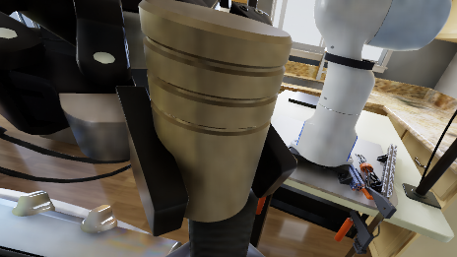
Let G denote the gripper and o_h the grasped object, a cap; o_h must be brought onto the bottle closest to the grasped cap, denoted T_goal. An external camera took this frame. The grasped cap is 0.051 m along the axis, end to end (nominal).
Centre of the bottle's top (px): (224,190)
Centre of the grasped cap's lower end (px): (208,188)
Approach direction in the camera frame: [-0.15, 0.80, 0.58]
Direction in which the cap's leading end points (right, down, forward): [-0.21, 0.74, 0.64]
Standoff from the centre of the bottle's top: 4 mm
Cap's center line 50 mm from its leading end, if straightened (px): (211,19)
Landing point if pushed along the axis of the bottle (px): (208,196)
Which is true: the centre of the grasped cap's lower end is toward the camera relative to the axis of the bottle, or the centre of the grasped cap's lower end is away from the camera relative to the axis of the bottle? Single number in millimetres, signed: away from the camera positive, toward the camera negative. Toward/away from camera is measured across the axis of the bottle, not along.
-4
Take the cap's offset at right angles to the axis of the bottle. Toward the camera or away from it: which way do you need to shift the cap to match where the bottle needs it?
Away
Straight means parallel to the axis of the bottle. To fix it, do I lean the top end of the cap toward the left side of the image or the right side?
Left side
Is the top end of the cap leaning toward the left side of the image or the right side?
Right side
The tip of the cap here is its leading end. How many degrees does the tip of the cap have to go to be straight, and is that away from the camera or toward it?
5°, toward the camera
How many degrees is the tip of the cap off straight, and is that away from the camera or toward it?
5°, away from the camera
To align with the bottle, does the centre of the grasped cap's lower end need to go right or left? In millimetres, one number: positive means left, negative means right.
-6
